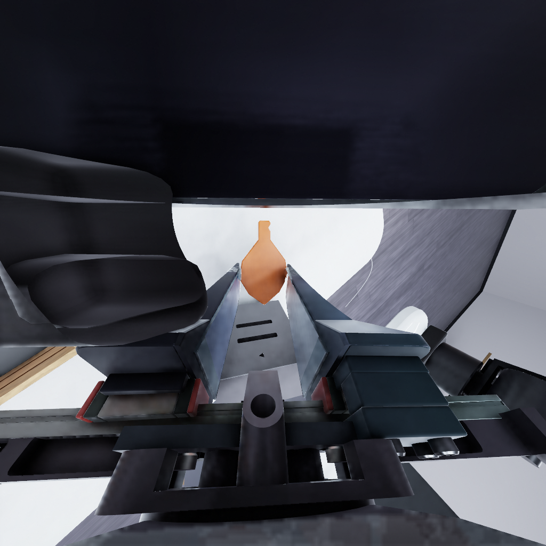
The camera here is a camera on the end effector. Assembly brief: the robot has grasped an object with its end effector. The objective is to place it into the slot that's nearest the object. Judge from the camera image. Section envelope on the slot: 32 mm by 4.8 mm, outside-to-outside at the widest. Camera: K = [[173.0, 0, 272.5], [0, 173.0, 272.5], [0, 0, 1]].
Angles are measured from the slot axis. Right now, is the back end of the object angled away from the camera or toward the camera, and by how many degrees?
Away from the camera, 12 degrees

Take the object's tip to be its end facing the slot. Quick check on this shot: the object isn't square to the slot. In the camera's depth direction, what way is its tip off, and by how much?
Toward the camera, 12°

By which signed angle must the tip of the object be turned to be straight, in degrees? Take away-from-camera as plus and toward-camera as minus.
+12°

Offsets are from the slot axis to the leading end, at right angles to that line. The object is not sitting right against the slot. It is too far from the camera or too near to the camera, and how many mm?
Too near to the camera, by 1.7 mm.

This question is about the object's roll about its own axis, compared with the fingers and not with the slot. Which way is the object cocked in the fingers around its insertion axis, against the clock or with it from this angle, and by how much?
Against the clock, 12°

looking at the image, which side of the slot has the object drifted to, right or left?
right
